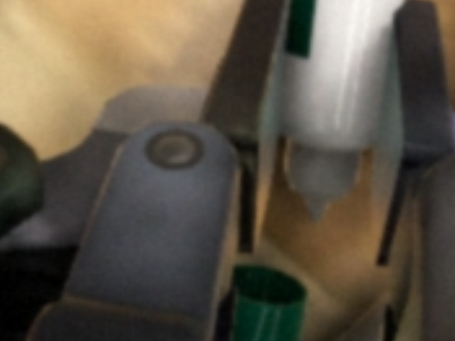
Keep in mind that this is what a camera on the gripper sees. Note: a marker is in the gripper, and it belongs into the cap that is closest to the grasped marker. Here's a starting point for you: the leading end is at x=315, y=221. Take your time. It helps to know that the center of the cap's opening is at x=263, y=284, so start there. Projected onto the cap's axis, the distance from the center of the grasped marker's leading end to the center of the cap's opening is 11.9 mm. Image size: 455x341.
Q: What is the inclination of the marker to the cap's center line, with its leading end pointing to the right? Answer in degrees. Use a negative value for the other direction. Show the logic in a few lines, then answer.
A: Leading end at x=315, y=221
30 mm back along its center line: x=342, y=42
If it were straight, that would be at x=360, y=42
The difference has a component of 18.1 px to the left
At about 6.52 px/mm, that's 18.1 / 6.52 = 2.8 mm
Its rear end leans asin(2.8 / 30) = 5° that way, so its leading end points to the right
=> 5
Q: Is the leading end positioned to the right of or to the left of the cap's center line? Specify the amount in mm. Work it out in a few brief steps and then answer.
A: Leading end at x=315, y=221, cap at x=263, y=284
Gap along the axis ≈ 11.9 mm
Pushed straight in, it lands at x=298, y=284
Its miss has a component of 34.7 px to the right
Scale that way ≈ 6.05 px/mm
Offset = 34.7 / 6.05 = 5.7 mm
=> 5.7 mm right
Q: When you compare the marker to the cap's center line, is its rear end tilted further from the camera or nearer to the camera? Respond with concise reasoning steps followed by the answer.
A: If it were straight, the marker would be seen about 71° from end-on
It's seen about 64° from end-on
Its rear end leans 71 - 64 = 7° nearer to the camera, so its leading end points further from the camera
=> nearer
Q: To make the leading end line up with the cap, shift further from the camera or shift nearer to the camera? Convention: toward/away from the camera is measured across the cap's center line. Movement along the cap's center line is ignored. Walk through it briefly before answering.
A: Leading end at x=315, y=221, cap at x=263, y=284
Gap along the axis ≈ 11.9 mm
Pushed straight in, it lands at x=298, y=284
Its miss has a component of 8.1 px further from the camera
Scale that way ≈ 2.47 px/mm
Offset = 8.1 / 2.47 = 3.3 mm
=> nearer
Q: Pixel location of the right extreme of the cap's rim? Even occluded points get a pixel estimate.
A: x=305, y=294
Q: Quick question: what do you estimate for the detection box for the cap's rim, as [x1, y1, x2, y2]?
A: [221, 265, 304, 305]
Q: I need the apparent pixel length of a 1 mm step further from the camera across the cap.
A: 2.5
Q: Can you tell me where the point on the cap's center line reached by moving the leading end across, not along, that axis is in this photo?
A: x=278, y=218
